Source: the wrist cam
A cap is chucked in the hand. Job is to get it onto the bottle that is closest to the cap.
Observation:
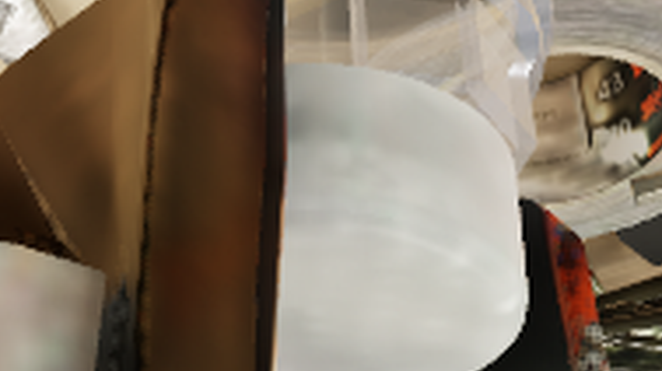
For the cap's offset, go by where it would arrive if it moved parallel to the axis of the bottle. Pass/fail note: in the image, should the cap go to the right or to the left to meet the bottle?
To the right
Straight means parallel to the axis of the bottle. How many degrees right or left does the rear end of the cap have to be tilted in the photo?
5.3° right.
